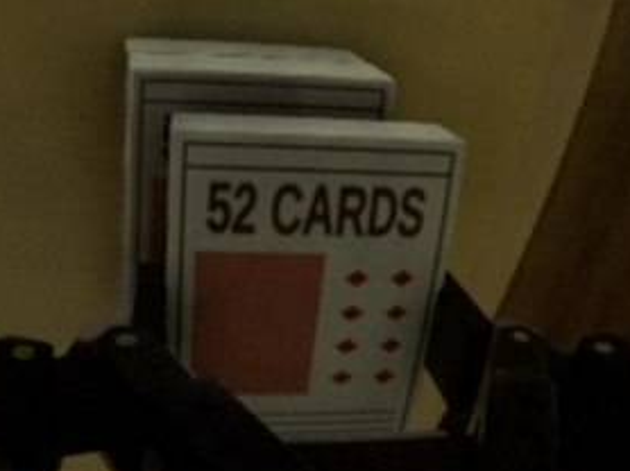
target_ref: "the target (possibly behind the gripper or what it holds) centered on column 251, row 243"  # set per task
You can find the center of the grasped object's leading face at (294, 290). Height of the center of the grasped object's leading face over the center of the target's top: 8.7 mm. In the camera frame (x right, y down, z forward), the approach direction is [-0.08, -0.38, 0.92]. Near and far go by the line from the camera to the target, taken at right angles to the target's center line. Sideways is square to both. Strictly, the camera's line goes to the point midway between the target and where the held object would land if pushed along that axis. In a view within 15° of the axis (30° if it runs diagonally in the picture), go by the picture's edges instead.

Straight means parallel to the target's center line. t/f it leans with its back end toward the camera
true
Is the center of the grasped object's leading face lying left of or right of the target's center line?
Right
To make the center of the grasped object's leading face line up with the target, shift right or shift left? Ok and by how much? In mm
5.8 mm left
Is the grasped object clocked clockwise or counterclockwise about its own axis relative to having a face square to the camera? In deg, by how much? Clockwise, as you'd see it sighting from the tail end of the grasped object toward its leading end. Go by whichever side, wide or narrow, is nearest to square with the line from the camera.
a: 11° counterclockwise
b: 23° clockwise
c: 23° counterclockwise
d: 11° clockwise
b
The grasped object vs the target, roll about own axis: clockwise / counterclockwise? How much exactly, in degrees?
1° counterclockwise
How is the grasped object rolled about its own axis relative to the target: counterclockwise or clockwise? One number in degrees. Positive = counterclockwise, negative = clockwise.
1
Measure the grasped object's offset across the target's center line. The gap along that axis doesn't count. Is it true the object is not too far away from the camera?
No
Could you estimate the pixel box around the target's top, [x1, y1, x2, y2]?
[123, 66, 398, 380]
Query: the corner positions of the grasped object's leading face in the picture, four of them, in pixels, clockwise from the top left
(171, 112), (438, 124), (386, 425), (163, 427)
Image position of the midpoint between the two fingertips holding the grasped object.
(291, 292)
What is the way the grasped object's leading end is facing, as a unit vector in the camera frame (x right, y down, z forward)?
[-0.01, -0.29, 0.96]
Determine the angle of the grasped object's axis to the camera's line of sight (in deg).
28
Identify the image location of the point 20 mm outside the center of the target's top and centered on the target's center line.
(266, 283)
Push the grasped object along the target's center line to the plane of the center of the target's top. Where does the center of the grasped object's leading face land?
(287, 273)
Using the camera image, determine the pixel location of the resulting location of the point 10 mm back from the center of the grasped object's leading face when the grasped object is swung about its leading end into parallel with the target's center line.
(303, 311)
